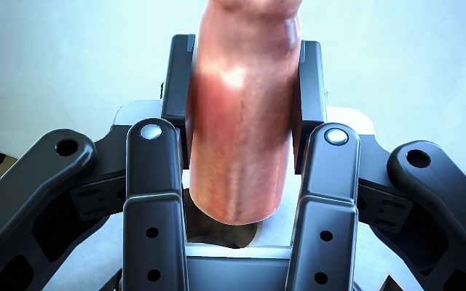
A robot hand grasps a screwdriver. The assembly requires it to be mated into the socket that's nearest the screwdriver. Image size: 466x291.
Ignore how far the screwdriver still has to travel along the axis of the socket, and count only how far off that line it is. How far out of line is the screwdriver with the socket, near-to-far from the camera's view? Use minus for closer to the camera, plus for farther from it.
+6.4 mm

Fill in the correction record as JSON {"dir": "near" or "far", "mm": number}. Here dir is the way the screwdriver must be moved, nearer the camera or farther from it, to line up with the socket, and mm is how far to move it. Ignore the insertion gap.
{"dir": "near", "mm": 6.4}

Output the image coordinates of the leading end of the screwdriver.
(236, 197)

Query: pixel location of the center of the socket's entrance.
(206, 218)

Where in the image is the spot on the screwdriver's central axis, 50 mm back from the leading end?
(247, 69)

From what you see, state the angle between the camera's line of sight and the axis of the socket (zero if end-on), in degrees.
46°

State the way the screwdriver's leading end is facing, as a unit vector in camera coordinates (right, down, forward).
[-0.06, 0.82, 0.58]

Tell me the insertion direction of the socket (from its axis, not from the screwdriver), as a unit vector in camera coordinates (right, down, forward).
[-0.05, 0.82, 0.58]

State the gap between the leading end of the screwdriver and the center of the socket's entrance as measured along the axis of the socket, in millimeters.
4.7 mm

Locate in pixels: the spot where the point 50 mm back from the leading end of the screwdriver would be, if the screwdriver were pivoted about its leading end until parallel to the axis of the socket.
(244, 69)

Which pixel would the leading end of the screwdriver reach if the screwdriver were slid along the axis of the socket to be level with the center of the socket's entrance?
(235, 207)
